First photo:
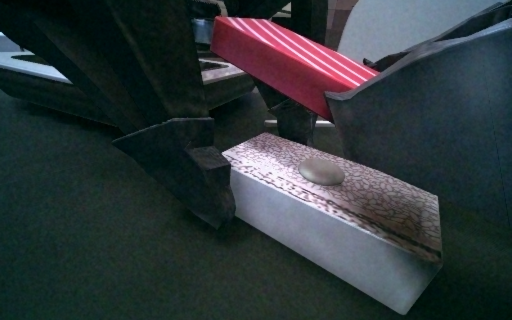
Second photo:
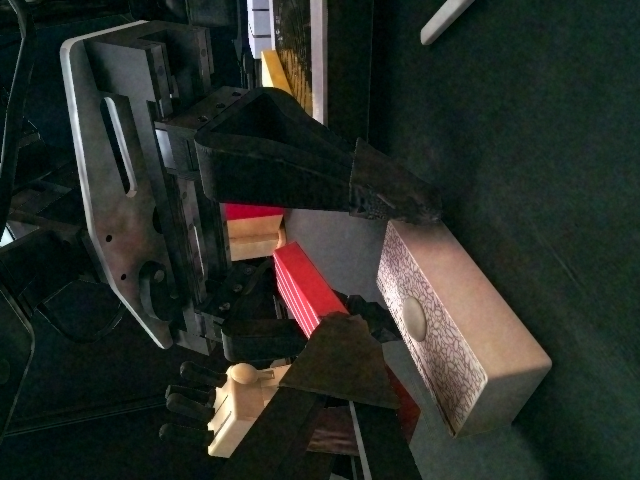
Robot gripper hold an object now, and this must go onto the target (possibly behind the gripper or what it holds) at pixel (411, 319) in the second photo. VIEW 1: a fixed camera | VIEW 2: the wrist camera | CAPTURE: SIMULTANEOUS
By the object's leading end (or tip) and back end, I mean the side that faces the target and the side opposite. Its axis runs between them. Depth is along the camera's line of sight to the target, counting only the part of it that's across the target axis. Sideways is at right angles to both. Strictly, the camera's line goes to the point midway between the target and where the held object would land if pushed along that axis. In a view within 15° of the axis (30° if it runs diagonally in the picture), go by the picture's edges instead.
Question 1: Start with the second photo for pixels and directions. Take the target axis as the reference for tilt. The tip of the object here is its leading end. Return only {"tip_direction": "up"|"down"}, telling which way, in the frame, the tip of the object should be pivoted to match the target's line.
{"tip_direction": "down"}

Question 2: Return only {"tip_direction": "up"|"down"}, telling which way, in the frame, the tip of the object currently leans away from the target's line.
{"tip_direction": "up"}

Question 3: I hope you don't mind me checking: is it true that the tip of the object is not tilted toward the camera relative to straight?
Yes

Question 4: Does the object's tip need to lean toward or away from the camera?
It needs to lean toward the camera.

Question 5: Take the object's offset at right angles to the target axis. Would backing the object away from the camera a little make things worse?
Yes

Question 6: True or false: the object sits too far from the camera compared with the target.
True
